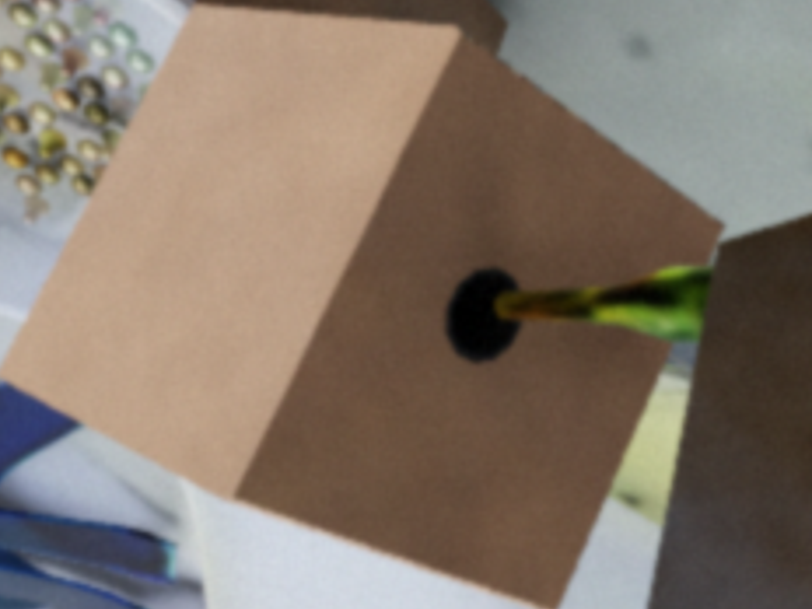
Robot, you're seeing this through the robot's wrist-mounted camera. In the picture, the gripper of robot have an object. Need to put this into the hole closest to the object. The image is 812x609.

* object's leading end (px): (504, 305)
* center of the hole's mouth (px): (485, 315)
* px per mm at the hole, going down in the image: 8.7
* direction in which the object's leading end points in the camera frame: [-0.81, 0.02, 0.58]
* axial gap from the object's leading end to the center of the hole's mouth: 2.7 mm
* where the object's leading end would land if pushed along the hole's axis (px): (490, 301)

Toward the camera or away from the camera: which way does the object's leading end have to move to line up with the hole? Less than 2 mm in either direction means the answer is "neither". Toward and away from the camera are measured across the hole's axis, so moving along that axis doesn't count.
neither

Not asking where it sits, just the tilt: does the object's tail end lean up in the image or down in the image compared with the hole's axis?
up

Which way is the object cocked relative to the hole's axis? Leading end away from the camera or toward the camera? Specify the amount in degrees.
toward, 4 deg

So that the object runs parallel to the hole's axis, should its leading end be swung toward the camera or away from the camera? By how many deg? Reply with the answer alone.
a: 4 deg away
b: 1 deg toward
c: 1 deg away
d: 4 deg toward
a
